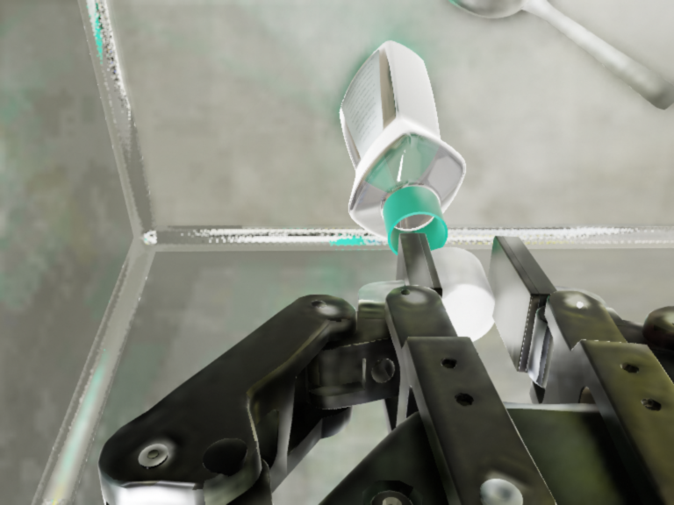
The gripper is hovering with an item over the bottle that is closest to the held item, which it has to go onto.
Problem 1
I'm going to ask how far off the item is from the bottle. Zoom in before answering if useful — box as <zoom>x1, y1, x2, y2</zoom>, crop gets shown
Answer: <zoom>340, 150, 530, 340</zoom>
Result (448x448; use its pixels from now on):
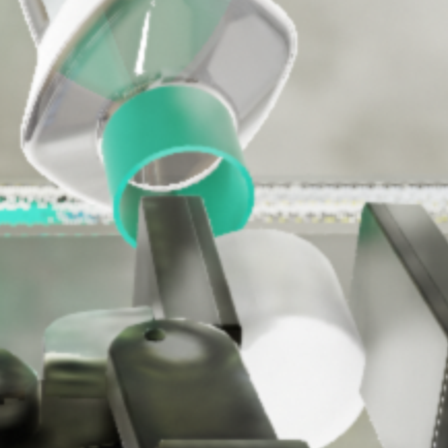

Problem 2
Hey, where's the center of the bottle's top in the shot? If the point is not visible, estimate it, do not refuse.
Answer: (183, 204)

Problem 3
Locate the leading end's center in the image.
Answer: (247, 303)

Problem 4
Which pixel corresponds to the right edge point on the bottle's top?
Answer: (254, 185)

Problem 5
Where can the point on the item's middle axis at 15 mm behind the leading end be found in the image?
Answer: (270, 376)

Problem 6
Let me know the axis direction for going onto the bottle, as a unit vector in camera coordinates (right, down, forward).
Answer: [-0.04, -0.62, 0.78]

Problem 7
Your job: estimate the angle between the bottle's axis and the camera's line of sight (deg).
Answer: 38 degrees

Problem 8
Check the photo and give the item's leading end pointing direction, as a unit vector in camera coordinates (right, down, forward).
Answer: [-0.03, -0.55, 0.83]

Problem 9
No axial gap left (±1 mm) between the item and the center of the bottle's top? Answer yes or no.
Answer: No

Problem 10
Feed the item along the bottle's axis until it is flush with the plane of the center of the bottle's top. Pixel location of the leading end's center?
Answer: (219, 204)

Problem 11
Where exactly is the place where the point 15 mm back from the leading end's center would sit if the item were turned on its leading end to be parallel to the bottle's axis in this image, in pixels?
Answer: (271, 385)

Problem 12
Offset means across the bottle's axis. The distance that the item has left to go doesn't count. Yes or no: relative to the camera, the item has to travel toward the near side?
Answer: Yes

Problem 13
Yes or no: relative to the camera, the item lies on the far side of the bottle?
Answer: Yes

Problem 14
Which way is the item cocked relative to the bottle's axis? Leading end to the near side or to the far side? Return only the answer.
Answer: Far side

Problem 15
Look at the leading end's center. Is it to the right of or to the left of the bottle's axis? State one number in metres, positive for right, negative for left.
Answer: 0.0048

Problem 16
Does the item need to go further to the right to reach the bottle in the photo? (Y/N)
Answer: N
